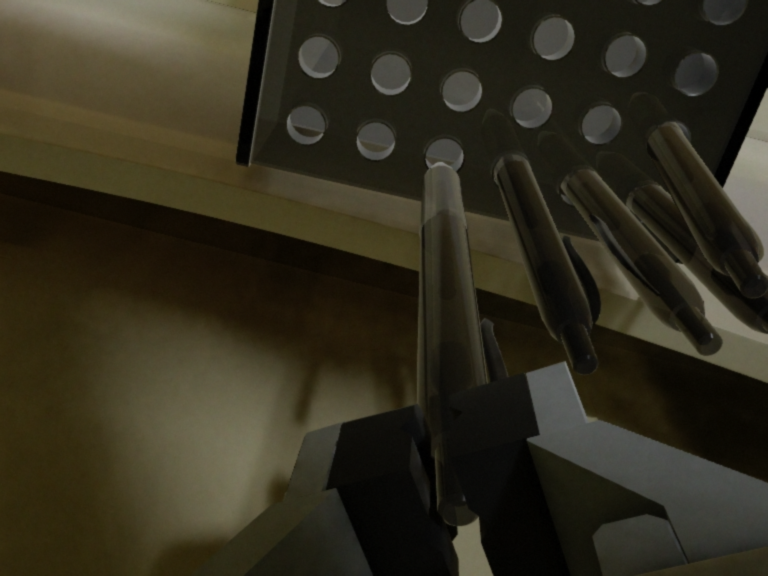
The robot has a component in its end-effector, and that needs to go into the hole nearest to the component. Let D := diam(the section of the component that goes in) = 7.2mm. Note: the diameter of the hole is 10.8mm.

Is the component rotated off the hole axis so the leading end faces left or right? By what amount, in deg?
right, 1°
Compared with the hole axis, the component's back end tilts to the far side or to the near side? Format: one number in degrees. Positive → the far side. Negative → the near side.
-1
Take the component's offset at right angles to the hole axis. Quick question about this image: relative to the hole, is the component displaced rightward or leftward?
It's displaced leftward.
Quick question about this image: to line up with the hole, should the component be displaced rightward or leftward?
It should be displaced rightward.
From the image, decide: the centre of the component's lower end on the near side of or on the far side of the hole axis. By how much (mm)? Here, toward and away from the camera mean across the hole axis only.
far side, 2.1 mm
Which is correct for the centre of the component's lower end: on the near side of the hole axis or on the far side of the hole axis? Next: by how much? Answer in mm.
far side, 2.1 mm
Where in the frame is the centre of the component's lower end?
[440, 167]
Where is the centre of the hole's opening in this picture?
[444, 157]
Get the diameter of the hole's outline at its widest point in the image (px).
38 px
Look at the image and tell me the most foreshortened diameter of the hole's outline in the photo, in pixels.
36 px
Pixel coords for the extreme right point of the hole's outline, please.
[463, 154]
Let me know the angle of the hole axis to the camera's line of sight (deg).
16°
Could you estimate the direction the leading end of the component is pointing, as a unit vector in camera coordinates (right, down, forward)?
[0.05, -0.43, 0.90]
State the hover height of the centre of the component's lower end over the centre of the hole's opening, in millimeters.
2.0 mm
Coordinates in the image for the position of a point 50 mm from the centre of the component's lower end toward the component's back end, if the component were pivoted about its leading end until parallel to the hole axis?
[449, 231]
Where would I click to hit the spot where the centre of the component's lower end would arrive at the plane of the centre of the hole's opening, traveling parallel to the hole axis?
[439, 165]
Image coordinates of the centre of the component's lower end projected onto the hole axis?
[444, 159]
